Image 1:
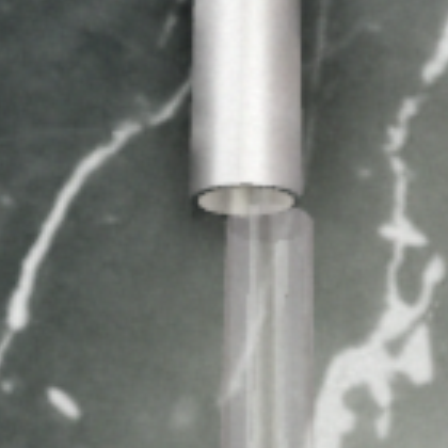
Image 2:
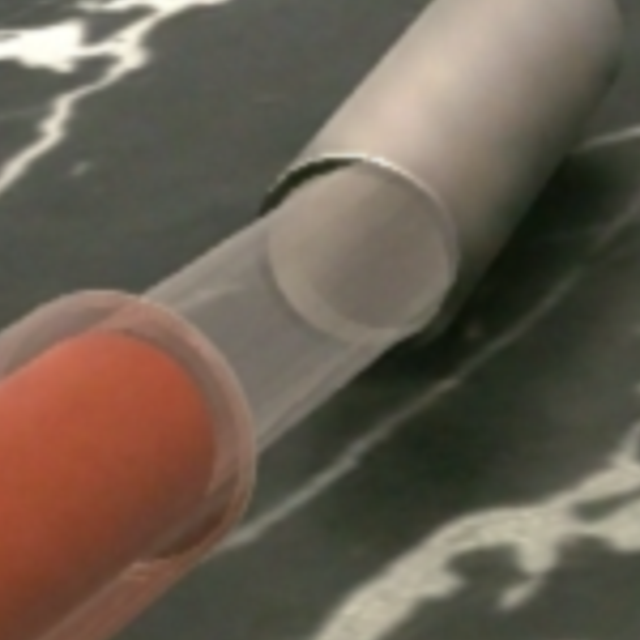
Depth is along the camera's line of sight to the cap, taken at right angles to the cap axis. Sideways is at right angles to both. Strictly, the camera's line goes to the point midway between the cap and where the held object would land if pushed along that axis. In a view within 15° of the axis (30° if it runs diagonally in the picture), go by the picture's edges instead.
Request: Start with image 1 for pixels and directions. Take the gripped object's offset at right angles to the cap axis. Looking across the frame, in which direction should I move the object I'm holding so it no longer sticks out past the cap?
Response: To the left.

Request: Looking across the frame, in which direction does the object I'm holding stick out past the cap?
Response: To the right.

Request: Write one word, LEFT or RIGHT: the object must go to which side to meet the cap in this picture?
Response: LEFT

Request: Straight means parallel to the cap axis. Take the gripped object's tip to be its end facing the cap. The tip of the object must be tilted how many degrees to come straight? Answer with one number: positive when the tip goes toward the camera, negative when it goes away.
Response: +10°

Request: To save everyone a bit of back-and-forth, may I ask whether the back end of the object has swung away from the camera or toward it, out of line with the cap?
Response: Toward

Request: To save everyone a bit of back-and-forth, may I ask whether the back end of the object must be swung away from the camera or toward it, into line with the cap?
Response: Away

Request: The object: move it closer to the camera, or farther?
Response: Farther

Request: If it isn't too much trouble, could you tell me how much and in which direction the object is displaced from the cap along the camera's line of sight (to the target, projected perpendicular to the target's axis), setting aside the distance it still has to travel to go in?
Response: 2.4 mm toward the camera
